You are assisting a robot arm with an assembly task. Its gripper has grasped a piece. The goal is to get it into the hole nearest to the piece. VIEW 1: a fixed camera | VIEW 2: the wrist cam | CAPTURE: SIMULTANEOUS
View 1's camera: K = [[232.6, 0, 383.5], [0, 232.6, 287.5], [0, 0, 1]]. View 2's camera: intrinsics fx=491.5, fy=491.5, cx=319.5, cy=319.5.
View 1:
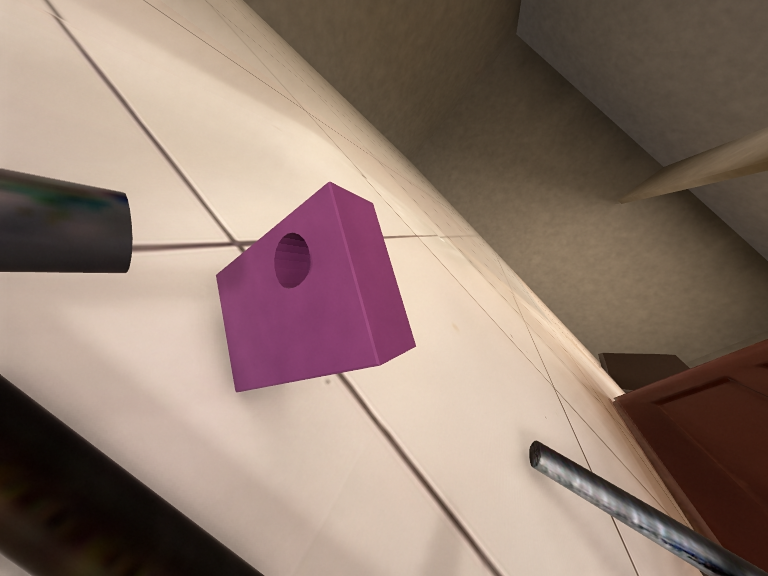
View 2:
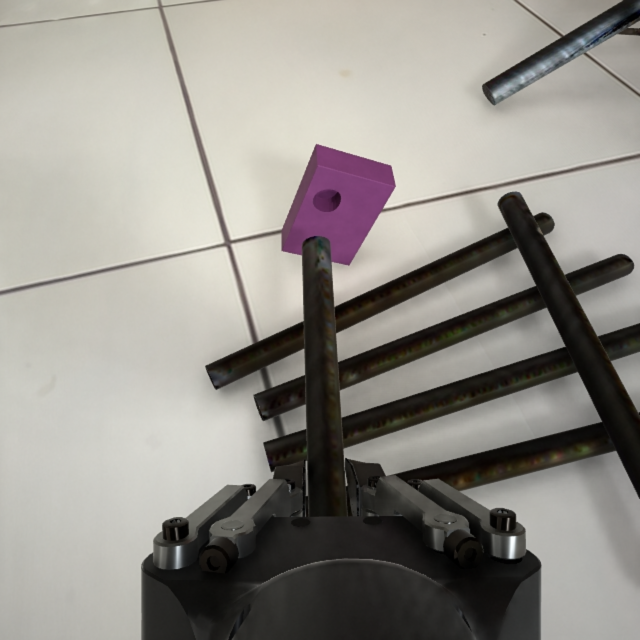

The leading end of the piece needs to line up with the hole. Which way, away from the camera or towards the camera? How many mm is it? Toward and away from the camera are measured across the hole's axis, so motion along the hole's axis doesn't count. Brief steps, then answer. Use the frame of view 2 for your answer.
View 2: leading end at [316, 245], hole at [327, 200]
View 1: leading end at [125, 234], hole at [291, 261]
Let g be the gap along the axis, d the offset away from view 2's camera, and s the offset to the right in view 2
s ≈ -9.0 mm
In view 2 it looks 26.2 mm out along the axis: 0.65 g + 0.76 d + 0.02 s = 26.2
In view 1 it looks -2.5 mm across the axis (down is positive): 0.75 d + 0.66 s = -2.5
Solving: g = 35.2 mm, d = 4.6 mm
Answer: 4.6 mm towards
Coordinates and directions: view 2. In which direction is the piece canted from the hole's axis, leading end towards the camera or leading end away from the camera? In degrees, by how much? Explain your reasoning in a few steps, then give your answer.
Leading end at [316, 245]
50 mm back along its center line: [319, 313]
If it were straight, that would be at [320, 310]
The difference has a component of 2.9 px away from the camera
At about 1.09 px/mm, that's 2.9 / 1.09 = 2.7 mm
Its back end leans asin(2.7 / 50) = 3° that way, so its leading end points towards the camera
Answer: 3° towards
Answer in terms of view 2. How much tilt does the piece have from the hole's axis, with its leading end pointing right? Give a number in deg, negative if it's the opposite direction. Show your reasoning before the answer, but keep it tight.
Leading end at [316, 245]
50 mm back along its center line: [319, 313]
If it were straight, that would be at [320, 310]
The difference has a component of 1.2 px left
At about 1.8 px/mm, that's 1.2 / 1.8 = 0.7 mm
Its back end leans asin(0.7 / 50) = 1° that way, so its leading end points right
Answer: +1
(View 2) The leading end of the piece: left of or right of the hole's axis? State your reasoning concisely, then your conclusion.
Leading end at [316, 245], hole at [327, 200]
Gap along the axis ≈ 35.4 mm
Pushed straight in, it lands at [314, 207]
Its miss has a component of 13.7 px left
Scale that way ≈ 1.53 px/mm
Offset = 13.7 / 1.53 = 9.0 mm
Answer: Left
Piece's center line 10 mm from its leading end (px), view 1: [45, 226]
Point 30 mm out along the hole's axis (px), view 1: [171, 250]
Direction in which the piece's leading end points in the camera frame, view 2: [-0.04, -0.84, 0.55]
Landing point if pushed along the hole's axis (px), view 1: [274, 252]
